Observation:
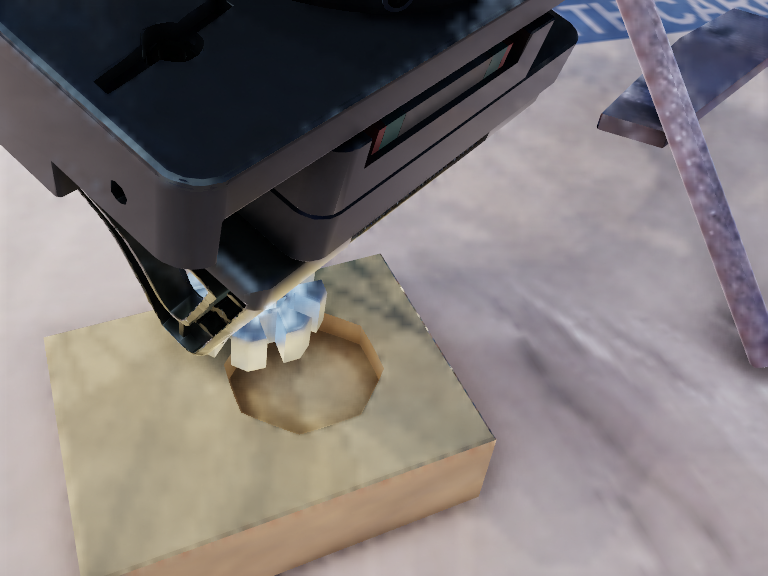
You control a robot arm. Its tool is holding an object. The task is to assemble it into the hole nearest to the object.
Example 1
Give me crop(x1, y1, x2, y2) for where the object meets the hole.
crop(50, 50, 480, 480)
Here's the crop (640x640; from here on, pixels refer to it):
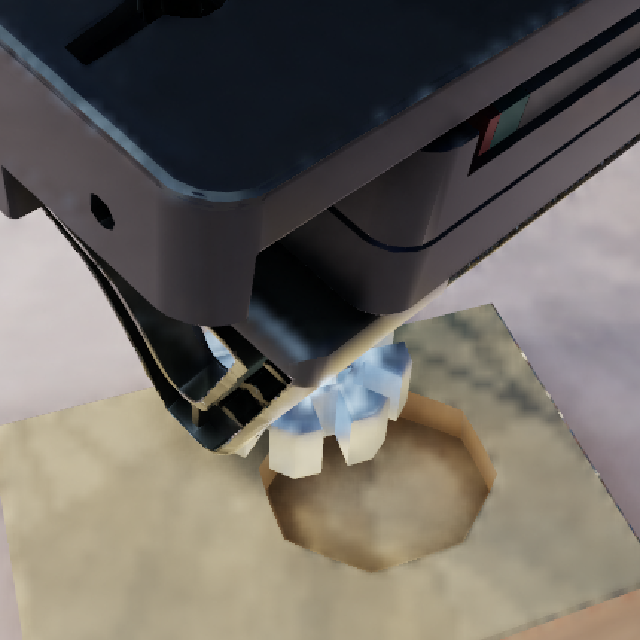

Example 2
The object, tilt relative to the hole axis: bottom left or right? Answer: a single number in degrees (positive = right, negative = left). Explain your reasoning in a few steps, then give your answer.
Bottom at (305, 396)
10 mm back along its center line: (306, 357)
If it were straight, that would be at (301, 353)
The difference has a component of 5.2 px right
At about 6.48 px/mm, that's 5.2 / 6.48 = 0.8 mm
Its rear end leans asin(0.8 / 10) = 5° that way, so its bottom points left
So: -5

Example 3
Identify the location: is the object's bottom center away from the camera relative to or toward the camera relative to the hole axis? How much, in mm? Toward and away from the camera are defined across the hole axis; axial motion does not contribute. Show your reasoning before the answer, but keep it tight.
Bottom at (305, 396), hole at (378, 471)
Gap along the axis ≈ 4.1 mm
Pushed straight in, it lands at (306, 413)
Its miss has a component of 62.2 px away from the camera
Scale that way ≈ 4.72 px/mm
Offset = 62.2 / 4.72 = 13.2 mm
So: Away, 13.2 mm

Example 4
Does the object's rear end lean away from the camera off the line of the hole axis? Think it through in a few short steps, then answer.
If it were straight, the object would be seen about 43° from end-on
It's seen about 38° from end-on
Its rear end leans 43 - 38 = 5° toward the camera, so its bottom points away from the camera
So: No

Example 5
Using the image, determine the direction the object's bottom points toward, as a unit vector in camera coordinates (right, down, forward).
[-0.15, 0.65, 0.75]

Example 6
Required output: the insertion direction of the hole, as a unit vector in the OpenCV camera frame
[-0.07, 0.70, 0.71]

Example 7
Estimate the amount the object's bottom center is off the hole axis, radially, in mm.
17.2 mm
